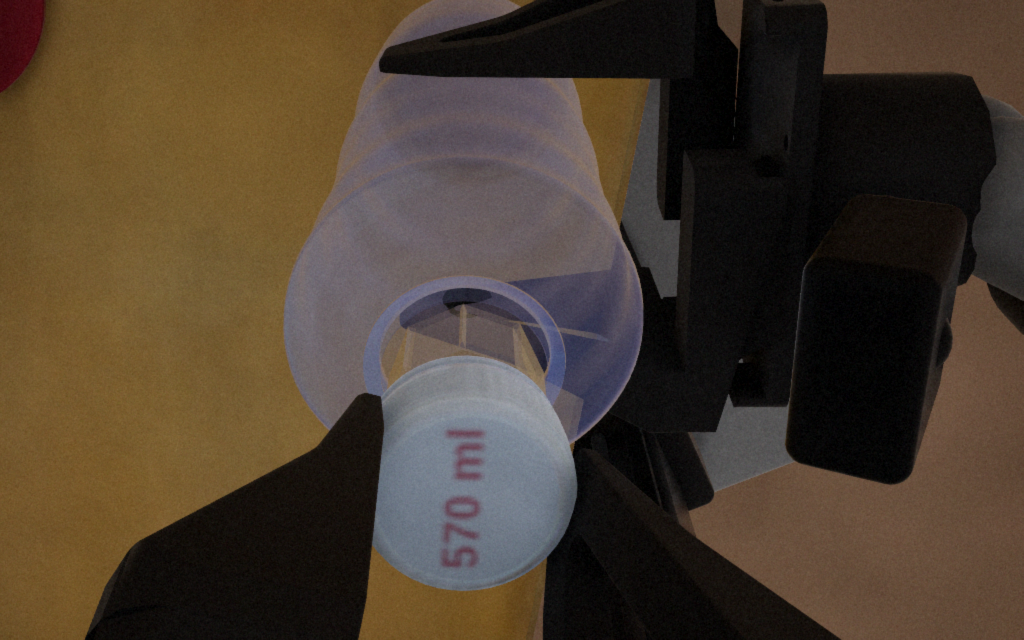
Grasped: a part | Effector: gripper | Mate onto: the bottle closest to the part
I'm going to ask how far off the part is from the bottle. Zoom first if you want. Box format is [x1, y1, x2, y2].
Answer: [390, 230, 730, 570]
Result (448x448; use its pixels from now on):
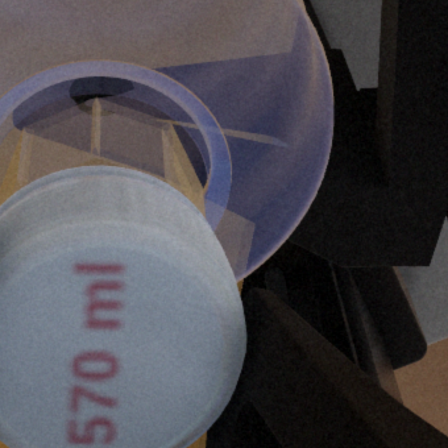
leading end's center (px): (96, 282)
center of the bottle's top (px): (99, 244)
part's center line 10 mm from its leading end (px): (99, 321)
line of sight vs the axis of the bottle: 31.1°
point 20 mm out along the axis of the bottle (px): (97, 334)
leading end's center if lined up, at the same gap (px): (98, 270)
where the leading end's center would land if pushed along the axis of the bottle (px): (96, 256)
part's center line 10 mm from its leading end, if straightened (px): (95, 329)
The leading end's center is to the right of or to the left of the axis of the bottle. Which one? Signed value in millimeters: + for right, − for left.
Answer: 0
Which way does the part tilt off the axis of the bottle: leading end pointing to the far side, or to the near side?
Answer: far side
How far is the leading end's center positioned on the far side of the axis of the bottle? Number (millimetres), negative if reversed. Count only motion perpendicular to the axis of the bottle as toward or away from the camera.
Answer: 2
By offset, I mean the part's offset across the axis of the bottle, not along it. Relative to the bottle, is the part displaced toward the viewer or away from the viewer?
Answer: Away from the viewer
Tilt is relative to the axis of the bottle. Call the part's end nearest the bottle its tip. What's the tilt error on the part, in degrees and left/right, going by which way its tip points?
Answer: 2.8° left
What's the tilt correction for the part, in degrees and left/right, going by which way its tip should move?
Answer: 2.8° right
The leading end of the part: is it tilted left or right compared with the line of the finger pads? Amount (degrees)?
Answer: 0.4° right
